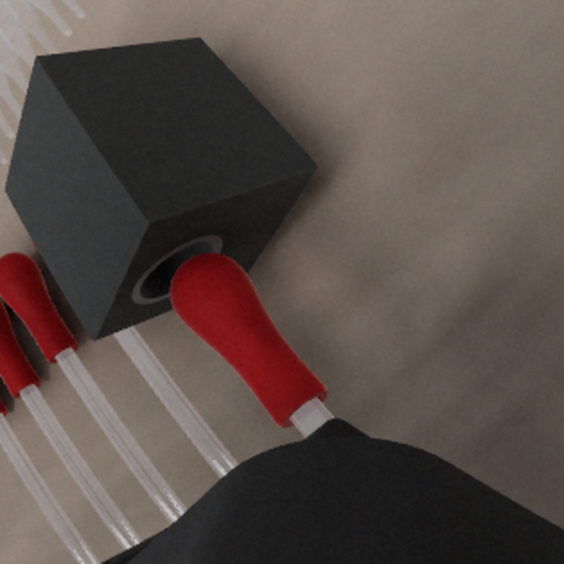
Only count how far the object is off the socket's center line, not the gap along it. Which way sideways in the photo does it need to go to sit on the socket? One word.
left
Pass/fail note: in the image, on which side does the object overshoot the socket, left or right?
Right
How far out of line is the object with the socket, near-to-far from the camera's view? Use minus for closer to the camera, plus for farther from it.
-3 mm
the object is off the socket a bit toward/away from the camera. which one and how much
toward, 3 mm
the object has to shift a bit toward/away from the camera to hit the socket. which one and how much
away, 3 mm
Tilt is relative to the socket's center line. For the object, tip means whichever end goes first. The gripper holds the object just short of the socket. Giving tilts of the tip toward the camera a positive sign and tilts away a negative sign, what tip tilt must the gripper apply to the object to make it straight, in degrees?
+10°
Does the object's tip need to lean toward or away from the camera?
It needs to lean toward the camera.
